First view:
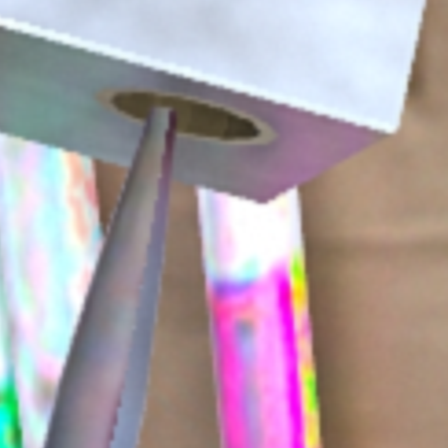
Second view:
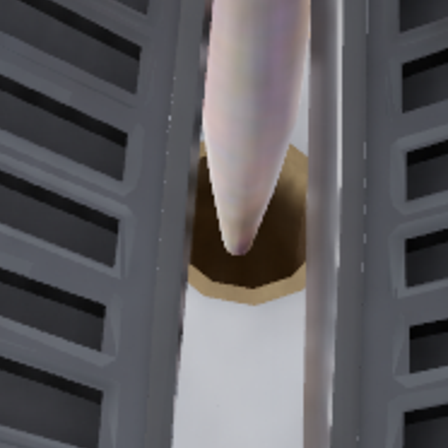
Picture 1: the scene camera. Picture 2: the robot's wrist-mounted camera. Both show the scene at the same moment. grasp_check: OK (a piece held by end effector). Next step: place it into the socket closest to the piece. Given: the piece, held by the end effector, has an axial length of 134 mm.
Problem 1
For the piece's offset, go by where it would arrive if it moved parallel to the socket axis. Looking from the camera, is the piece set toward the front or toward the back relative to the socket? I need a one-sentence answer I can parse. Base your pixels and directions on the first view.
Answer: It is set toward the front.
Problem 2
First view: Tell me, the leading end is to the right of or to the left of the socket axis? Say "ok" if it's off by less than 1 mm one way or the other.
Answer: left
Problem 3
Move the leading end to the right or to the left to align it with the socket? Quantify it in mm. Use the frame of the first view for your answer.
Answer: right, 1.7 mm
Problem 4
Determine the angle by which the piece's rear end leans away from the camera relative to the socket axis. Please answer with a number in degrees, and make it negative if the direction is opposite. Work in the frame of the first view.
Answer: -1
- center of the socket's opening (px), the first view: (185, 116)
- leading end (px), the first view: (164, 110)
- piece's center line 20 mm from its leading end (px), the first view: (107, 364)
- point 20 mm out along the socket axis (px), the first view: (128, 369)
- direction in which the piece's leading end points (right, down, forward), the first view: [0.22, -0.95, 0.21]
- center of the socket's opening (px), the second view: (245, 216)
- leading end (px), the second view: (237, 242)
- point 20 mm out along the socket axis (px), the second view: (261, 89)
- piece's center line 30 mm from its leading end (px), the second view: (256, 46)
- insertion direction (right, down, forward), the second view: [-0.05, 0.58, 0.82]
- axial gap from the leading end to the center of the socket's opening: 0.3 mm
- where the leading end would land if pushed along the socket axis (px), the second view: (237, 244)
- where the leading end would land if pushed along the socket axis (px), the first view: (164, 106)
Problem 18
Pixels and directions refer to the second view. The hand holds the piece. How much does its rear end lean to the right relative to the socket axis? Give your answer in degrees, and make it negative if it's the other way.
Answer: -1
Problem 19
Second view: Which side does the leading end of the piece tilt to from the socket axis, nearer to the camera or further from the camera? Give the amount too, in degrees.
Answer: 0 degrees
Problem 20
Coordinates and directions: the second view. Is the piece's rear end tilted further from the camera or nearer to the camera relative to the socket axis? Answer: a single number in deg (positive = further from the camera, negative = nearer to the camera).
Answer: 0
